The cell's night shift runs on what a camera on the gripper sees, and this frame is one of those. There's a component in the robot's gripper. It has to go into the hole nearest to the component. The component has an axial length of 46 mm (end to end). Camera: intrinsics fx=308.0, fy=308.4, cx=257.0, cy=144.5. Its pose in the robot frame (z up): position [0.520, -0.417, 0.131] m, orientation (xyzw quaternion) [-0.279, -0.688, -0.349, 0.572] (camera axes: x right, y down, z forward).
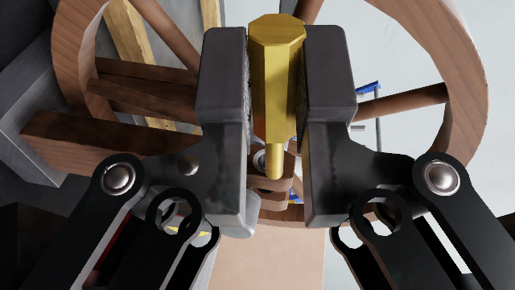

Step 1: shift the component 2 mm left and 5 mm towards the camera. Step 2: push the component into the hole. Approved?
No. That move goes the wrong way. Move the component 2 mm left and 5 mm away from the camera. Then slide it straight in.
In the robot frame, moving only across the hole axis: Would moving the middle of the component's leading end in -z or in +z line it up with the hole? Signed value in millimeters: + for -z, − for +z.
3
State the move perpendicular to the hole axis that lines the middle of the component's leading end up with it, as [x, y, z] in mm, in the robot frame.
[-4.4, 0.1, -2.5]
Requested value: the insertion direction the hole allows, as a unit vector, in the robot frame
[0.00, 1.00, 0.03]
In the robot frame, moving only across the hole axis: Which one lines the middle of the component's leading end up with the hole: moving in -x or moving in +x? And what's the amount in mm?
4 mm -x
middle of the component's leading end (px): [274, 173]
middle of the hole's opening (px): [267, 161]
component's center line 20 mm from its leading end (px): [274, 127]
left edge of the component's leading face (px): [265, 173]
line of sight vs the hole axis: 34.2°
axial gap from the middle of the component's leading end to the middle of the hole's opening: 0 mm
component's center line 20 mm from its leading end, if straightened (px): [276, 129]
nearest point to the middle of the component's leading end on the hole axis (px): [268, 160]
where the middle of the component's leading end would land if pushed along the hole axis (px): [274, 174]
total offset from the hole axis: 5 mm
